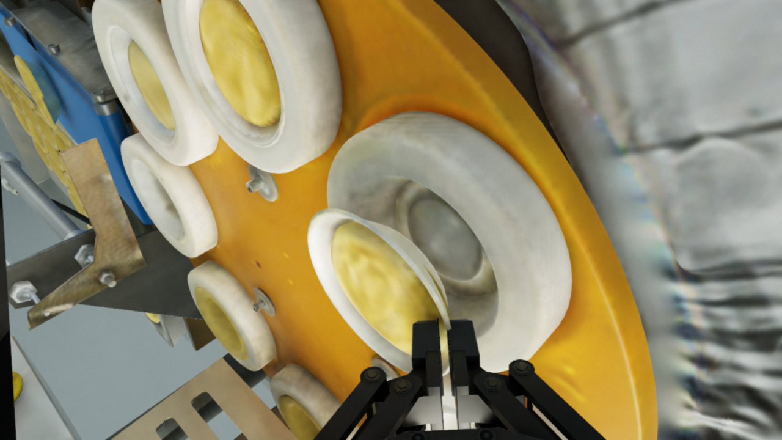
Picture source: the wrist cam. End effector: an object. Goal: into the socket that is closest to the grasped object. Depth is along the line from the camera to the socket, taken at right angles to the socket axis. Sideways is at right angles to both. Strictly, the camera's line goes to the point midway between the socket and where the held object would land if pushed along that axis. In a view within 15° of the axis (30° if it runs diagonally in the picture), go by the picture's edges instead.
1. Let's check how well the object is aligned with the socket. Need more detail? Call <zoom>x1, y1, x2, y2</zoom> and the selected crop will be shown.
<zoom>270, 100, 560, 390</zoom>
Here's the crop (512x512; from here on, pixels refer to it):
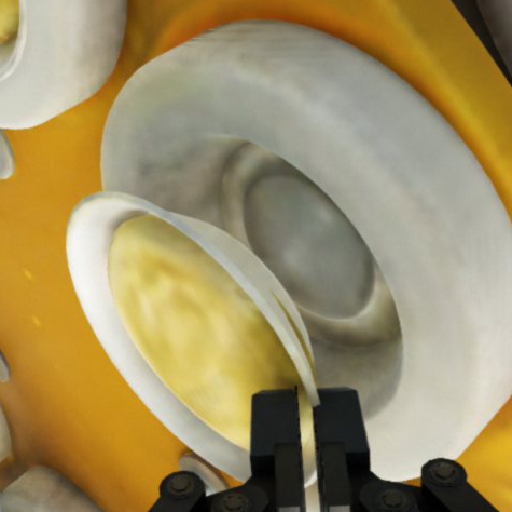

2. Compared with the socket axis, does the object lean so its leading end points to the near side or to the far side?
Near side

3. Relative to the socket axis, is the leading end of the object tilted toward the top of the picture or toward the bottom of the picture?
Up

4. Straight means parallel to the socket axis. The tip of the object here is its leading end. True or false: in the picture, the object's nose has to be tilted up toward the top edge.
False

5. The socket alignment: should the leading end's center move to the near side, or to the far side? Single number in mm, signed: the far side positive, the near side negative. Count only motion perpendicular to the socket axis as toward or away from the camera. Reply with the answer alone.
-9

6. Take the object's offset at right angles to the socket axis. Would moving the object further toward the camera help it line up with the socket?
Yes
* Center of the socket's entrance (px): (263, 285)
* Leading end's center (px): (229, 309)
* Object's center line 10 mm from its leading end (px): (198, 336)
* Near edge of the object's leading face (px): (277, 272)
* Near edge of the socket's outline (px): (348, 220)
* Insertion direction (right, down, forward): [0.69, -0.46, 0.56]
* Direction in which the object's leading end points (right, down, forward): [0.69, -0.51, 0.52]
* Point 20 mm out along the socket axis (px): (196, 336)
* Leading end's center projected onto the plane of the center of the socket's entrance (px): (243, 299)
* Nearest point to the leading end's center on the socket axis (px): (249, 296)
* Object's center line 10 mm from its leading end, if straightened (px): (197, 334)
